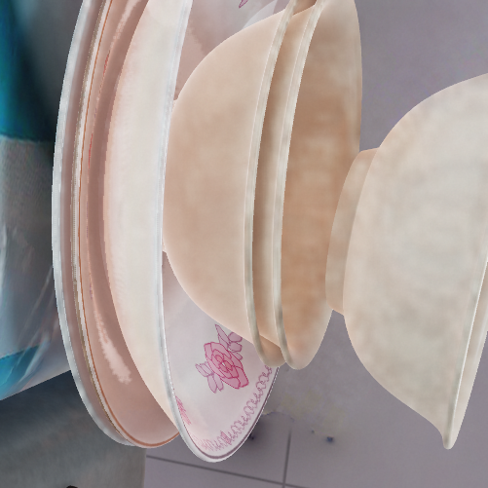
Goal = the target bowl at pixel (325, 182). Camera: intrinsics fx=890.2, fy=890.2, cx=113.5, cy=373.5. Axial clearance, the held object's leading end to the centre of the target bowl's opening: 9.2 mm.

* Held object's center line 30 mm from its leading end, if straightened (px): (452, 240)
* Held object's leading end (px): (348, 231)
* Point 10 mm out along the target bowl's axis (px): (358, 184)
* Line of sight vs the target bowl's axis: 79°
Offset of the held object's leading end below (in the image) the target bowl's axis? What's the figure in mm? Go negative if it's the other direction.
+14.1
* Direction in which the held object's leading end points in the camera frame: [-0.89, -0.22, 0.40]
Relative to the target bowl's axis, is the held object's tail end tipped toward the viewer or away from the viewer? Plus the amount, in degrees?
Toward, 2°
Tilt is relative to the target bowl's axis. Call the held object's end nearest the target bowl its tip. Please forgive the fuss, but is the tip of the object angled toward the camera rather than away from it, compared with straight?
No
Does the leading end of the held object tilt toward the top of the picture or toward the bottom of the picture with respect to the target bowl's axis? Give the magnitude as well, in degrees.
Up, 4°
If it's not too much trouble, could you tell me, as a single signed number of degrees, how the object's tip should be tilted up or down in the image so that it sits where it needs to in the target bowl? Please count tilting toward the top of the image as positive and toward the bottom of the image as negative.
-4°
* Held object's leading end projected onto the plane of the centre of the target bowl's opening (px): (318, 228)
